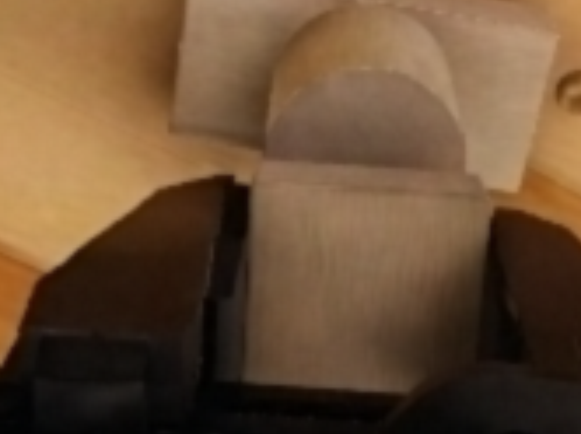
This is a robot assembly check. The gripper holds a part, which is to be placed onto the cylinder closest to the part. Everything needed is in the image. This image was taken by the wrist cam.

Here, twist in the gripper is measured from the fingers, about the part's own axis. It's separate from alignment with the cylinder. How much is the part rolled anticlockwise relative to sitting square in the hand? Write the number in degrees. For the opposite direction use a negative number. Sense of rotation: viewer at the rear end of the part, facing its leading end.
0.3
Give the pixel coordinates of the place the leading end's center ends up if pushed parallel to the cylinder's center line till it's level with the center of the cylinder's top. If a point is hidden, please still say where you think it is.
[360, 219]
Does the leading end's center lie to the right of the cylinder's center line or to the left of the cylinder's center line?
left
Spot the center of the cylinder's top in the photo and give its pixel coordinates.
[364, 163]
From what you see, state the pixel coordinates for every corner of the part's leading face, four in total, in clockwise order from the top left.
[257, 157], [482, 173], [462, 392], [245, 378]
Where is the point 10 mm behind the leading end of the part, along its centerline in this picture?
[362, 297]
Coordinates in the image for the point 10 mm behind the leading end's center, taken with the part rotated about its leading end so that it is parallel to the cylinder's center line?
[362, 314]
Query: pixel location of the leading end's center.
[361, 277]
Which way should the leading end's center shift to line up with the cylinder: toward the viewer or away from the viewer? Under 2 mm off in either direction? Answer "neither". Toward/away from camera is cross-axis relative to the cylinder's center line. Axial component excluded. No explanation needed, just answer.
toward
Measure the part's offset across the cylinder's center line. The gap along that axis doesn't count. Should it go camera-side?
Yes.
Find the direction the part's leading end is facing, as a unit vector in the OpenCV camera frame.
[-0.01, -0.21, 0.98]
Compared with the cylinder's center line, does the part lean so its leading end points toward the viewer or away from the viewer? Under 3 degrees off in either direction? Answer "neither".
away
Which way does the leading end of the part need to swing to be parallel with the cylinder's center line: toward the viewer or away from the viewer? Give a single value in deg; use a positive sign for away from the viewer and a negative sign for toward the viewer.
-13.9
